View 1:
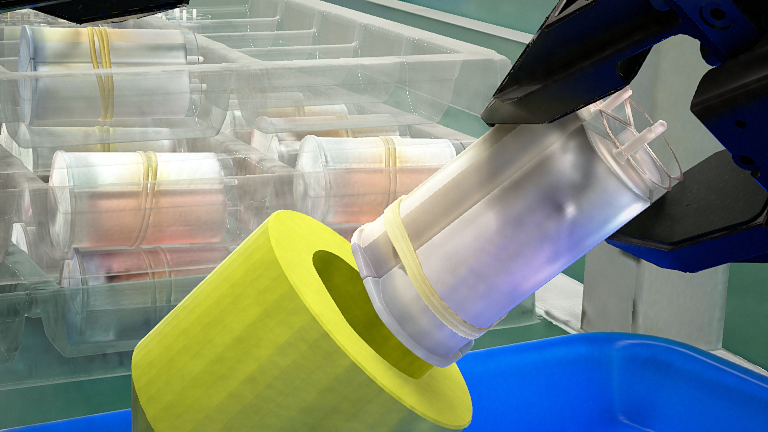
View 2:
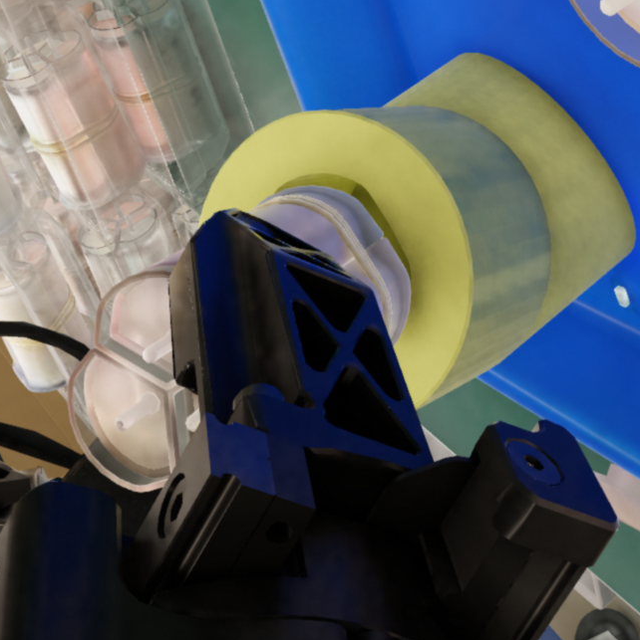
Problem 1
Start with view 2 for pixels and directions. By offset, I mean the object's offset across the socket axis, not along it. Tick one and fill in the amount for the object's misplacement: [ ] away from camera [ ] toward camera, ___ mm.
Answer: Toward camera, 3.5 mm
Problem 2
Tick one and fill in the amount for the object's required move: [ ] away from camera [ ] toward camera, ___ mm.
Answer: Away from camera, 3.5 mm
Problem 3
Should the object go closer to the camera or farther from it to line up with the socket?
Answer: Farther
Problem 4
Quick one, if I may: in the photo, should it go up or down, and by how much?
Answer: Up, 2.0 mm
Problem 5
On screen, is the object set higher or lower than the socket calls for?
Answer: lower
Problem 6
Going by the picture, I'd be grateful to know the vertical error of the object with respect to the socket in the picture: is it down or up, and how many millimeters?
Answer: Down, 2.0 mm
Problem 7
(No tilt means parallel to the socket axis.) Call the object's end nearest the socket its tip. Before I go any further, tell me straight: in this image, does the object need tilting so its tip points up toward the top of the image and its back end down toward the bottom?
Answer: No
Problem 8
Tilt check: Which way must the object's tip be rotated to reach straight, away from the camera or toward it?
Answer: The tip must be rotated 8° toward the camera.
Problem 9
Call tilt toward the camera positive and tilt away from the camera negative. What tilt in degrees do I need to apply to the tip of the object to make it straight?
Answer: +8°
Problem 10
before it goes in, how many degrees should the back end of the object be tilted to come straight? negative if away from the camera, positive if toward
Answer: -8°
